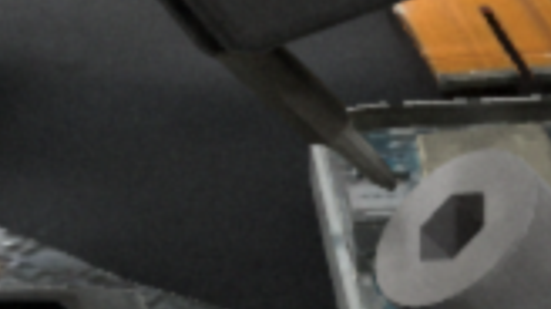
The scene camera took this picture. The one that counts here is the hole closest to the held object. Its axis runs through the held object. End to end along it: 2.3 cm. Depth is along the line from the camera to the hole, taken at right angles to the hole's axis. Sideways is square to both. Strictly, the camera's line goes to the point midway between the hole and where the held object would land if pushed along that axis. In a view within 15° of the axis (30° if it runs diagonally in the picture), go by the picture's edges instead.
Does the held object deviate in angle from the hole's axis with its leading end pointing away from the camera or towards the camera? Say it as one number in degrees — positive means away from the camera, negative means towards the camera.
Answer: 4
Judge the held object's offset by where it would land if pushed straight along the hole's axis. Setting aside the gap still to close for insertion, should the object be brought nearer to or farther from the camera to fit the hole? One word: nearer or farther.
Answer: nearer
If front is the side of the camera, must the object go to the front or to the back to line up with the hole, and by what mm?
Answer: To the front, 10 mm.
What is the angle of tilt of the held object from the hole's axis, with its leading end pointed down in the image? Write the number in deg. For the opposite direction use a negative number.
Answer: -1
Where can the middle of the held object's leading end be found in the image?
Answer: x=392, y=186
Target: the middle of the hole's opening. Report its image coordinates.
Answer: x=452, y=226
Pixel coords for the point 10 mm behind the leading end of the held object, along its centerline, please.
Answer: x=324, y=121
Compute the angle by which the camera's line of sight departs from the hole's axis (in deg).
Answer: 55
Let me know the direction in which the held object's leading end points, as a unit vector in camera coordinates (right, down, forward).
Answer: [0.56, 0.54, 0.63]
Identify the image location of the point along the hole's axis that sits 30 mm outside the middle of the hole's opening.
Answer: x=225, y=2
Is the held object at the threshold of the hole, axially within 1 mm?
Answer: yes
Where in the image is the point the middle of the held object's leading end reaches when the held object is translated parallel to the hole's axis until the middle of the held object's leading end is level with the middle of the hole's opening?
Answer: x=397, y=191
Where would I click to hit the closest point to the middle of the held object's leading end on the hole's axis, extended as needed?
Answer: x=447, y=221
